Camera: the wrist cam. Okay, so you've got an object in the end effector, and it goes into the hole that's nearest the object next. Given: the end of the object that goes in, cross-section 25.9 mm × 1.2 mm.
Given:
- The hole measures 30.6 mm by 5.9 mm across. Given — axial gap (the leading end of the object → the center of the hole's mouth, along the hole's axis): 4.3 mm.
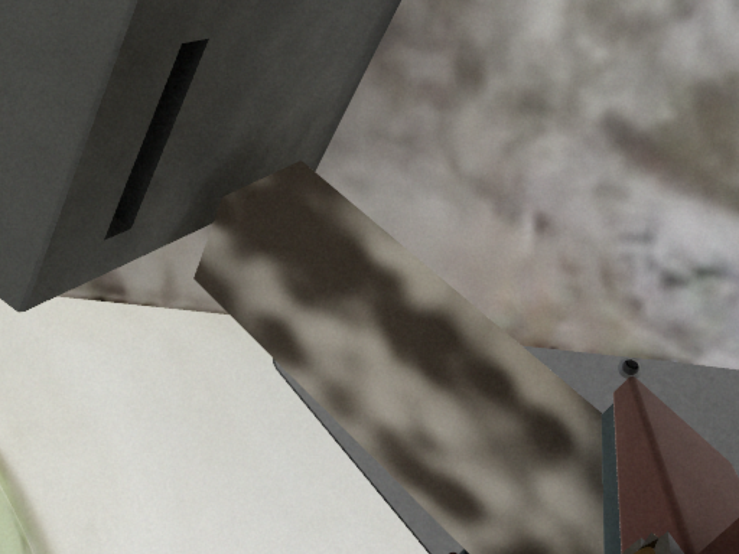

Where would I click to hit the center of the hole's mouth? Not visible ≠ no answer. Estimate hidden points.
(154, 143)
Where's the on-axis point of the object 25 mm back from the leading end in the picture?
(346, 310)
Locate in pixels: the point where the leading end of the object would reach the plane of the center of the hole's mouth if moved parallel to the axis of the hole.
(201, 181)
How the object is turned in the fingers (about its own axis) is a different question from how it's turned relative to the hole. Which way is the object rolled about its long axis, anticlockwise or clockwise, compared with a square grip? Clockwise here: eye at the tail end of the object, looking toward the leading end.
Clockwise
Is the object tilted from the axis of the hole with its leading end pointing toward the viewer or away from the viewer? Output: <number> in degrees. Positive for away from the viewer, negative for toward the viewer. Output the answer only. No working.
-7
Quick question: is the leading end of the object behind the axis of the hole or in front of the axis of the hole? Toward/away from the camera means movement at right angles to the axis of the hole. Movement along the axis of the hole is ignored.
Behind
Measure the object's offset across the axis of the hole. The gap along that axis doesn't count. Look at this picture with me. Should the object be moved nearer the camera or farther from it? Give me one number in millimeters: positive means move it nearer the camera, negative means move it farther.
+20.8 mm
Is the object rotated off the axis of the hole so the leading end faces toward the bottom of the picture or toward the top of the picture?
Up
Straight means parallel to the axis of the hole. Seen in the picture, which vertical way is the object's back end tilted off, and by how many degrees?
Down, 7°
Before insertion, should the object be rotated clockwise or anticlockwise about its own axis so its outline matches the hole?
Anticlockwise
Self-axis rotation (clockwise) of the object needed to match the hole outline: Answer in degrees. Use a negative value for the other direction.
-27
